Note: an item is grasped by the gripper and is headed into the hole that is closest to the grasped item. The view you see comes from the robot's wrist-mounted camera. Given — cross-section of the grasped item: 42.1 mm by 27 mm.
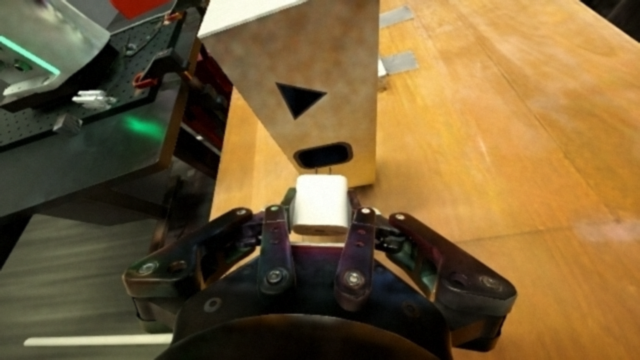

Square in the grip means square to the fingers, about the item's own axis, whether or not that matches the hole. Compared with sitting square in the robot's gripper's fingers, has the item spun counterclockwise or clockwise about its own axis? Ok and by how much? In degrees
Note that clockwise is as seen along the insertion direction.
counterclockwise, 3°
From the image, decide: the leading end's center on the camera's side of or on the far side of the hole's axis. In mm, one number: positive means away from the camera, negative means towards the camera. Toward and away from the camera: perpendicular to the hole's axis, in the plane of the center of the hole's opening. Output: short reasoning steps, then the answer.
Leading end at (323, 168), hole at (323, 157)
Gap along the axis ≈ 15.8 mm
Pushed straight in, it lands at (321, 153)
Its miss has a component of 3.7 px towards the camera
Scale that way ≈ 0.59 px/mm
Offset = 3.7 / 0.59 = 6.3 mm
=> -6.3
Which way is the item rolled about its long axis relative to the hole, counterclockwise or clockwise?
clockwise
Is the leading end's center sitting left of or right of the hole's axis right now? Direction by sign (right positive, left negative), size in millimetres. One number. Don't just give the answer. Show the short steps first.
Leading end at (323, 168), hole at (323, 157)
Gap along the axis ≈ 15.8 mm
Pushed straight in, it lands at (321, 153)
Its miss has a component of 1.4 px left
Scale that way ≈ 1.05 px/mm
Offset = 1.4 / 1.05 = 1.3 mm
=> -1.3
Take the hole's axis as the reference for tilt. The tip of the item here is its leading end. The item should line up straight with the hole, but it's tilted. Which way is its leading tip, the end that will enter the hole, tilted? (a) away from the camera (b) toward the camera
a
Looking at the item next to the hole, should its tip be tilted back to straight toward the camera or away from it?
Its tip should be tilted back toward the camera.
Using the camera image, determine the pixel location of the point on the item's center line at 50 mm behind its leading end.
(320, 221)
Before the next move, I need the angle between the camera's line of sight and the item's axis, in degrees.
54°
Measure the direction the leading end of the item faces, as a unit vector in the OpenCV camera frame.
[0.05, -0.85, 0.53]
